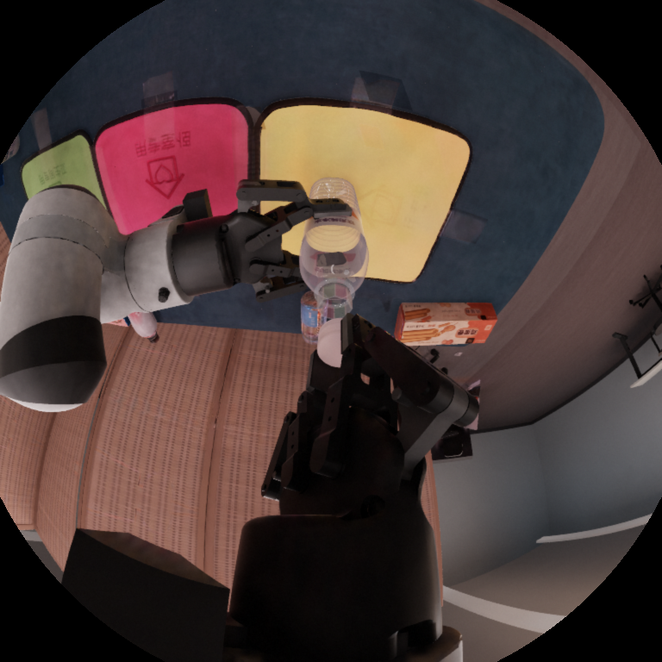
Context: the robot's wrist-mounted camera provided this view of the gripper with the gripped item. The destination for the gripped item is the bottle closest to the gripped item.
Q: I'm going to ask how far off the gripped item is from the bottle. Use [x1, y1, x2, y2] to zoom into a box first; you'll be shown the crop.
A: [290, 280, 390, 380]
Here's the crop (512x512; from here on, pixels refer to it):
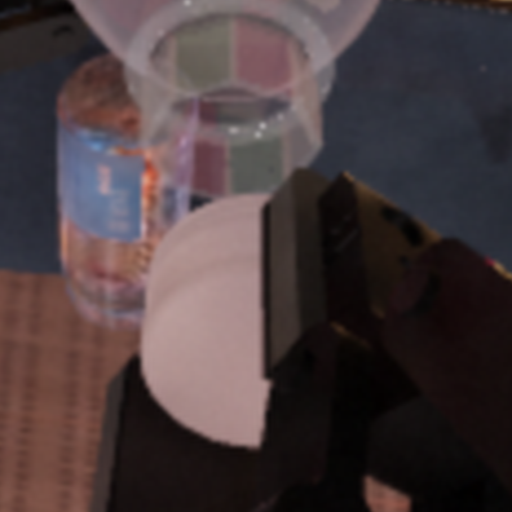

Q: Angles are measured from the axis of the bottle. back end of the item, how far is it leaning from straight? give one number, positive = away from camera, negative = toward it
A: -16°

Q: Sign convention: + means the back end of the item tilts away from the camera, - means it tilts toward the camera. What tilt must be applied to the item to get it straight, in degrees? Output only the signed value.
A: +16

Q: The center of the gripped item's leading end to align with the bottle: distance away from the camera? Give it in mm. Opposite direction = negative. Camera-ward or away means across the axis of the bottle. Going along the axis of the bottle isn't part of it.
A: -10.2

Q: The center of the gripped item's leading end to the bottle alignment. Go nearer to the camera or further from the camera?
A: nearer

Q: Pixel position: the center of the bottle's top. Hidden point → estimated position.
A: [231, 144]

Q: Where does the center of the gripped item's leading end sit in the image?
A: [260, 287]

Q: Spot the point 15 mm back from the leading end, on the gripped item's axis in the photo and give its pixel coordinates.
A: [259, 355]

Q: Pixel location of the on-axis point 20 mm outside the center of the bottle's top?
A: [231, 253]

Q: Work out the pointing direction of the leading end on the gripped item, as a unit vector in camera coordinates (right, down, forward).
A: [0.04, -0.58, 0.81]

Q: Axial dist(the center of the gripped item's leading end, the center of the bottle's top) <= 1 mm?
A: no

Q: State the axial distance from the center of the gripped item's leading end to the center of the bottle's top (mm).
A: 18.2 mm

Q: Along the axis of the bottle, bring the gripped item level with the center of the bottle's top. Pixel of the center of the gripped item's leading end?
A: [258, 190]

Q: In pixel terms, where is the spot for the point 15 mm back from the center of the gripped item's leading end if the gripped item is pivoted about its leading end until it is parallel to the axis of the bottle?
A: [262, 376]
